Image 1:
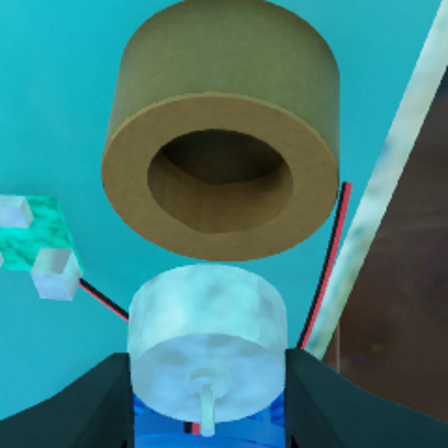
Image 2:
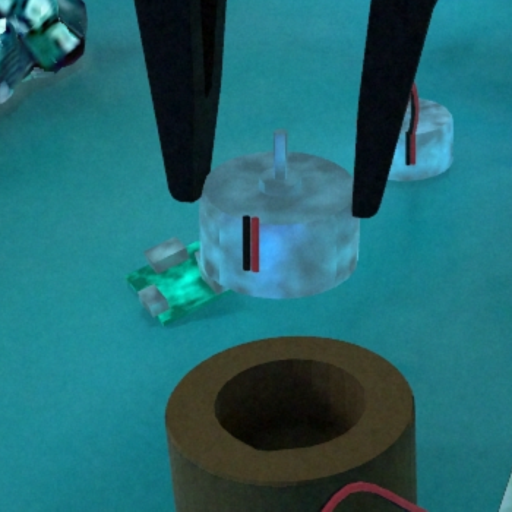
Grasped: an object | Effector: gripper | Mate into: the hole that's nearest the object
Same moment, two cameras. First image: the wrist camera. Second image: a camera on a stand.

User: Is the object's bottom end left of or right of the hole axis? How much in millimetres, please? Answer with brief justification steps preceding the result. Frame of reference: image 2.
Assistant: Leading end at (279, 255), hole at (289, 403)
Gap along the axis ≈ 27.6 mm
Pushed straight in, it lands at (289, 404)
Its miss has a component of 0.3 px right
Scale that way ≈ 6.23 px/mm
Offset = 0.3 / 6.23 = 0.0 mm
Answer: 0.0 mm

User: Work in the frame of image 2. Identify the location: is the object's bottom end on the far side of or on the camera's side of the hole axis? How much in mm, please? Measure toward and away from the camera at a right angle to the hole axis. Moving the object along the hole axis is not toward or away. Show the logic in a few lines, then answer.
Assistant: Image 2: leading end at (279, 255), hole at (289, 403)
Image 1: leading end at (207, 314), hole at (219, 184)
Let g be the gap along the axis, d the offset away from image 2's camera, and s the offset to the right in image 2
s ≈ 0.0 mm
In image 2 it looks 22.3 mm out along the axis: 0.81 g + 0.58 d = 22.3
In image 1 it looks 20.0 mm out along the axis: 0.72 g - 0.68 d - 0.17 s = 20.0
Solving: g = 27.6 mm, d = -0.1 mm
Answer: Camera's side, 0.1 mm

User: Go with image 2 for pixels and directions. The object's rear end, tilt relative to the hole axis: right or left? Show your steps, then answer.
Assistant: Leading end at (279, 255)
20 mm back along its center line: (280, 137)
If it were straight, that would be at (270, 136)
The difference has a component of 9.7 px right
At about 6.89 px/mm, that's 9.7 / 6.89 = 1.4 mm
Its rear end leans asin(1.4 / 20) = 4° that way, so its leading end points left
Answer: Right

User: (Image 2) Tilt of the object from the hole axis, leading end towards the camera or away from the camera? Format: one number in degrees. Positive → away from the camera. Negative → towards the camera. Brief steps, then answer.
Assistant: If it were straight, the object would be seen about 60° from end-on
It's seen about 58° from end-on
Its rear end leans 60 - 58 = 2° towards the camera, so its leading end points away from the camera
Answer: +2
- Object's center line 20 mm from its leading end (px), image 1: (207, 426)
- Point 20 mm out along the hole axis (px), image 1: (210, 275)
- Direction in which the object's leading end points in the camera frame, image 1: [0.00, -0.70, 0.72]
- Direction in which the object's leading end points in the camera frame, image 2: [-0.01, 0.87, 0.49]
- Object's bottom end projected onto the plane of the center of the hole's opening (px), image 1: (219, 185)
